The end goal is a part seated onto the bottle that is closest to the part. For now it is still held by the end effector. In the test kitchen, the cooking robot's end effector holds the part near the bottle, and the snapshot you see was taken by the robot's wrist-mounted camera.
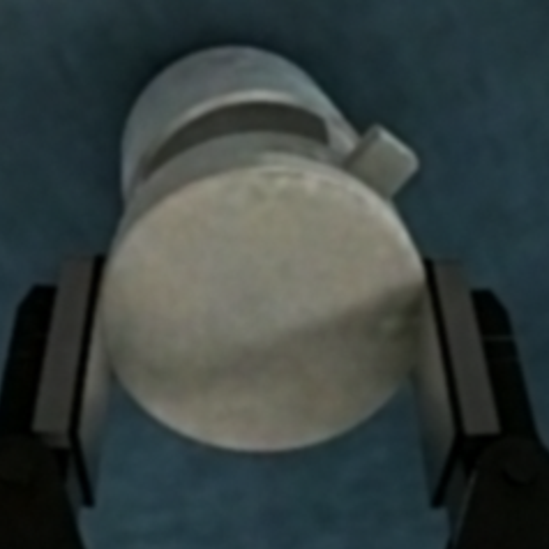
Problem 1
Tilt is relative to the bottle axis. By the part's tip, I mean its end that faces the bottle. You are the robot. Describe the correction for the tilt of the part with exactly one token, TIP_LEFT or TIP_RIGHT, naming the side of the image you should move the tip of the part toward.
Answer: TIP_LEFT

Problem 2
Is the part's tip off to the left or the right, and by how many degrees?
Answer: The right, 7°

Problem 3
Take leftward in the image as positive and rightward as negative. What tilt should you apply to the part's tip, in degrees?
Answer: 7°

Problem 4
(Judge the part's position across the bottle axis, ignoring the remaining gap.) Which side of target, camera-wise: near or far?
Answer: Far.

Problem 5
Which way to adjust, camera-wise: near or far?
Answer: Near.

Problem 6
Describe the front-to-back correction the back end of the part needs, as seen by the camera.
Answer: Leaning toward the camera

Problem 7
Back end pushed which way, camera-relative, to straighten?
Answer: Toward the camera.
